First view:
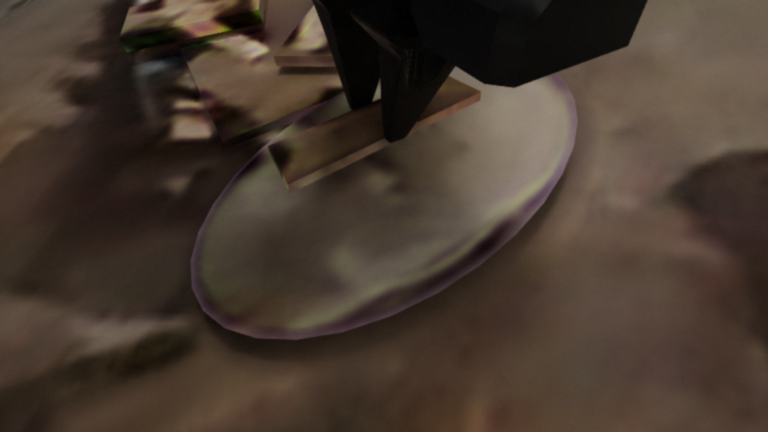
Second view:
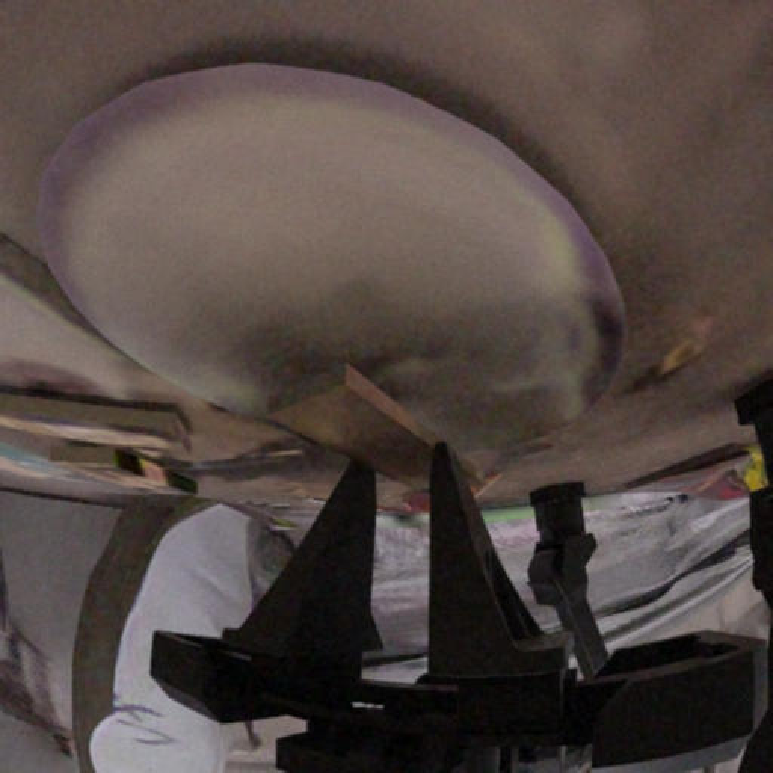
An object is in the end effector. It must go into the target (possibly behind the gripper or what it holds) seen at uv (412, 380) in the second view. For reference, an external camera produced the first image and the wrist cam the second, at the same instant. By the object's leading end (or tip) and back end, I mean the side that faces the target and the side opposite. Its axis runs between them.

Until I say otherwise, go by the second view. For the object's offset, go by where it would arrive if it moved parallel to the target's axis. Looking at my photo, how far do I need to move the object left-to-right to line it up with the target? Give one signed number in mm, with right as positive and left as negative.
+5.8 mm
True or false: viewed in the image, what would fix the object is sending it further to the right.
True
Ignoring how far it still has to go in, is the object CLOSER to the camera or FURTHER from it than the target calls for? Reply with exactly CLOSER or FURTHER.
FURTHER
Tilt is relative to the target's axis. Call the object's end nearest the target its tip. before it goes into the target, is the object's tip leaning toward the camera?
no
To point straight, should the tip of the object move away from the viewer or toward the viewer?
toward
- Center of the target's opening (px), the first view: (400, 160)
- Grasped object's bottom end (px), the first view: (376, 128)
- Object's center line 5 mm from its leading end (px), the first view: (376, 120)
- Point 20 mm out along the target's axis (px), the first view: (398, 132)
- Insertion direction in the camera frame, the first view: [0.09, 0.64, 0.77]
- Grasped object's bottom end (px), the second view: (401, 446)
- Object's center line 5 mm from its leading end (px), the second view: (401, 460)
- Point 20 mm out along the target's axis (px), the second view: (417, 435)
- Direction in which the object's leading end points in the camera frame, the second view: [-0.02, -0.89, 0.46]
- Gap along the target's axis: 20.8 mm
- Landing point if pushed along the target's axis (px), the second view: (397, 393)
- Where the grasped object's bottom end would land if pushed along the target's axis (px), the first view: (380, 157)
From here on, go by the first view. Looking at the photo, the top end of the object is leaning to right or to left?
right
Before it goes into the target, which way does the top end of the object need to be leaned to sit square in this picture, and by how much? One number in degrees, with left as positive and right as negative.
3°
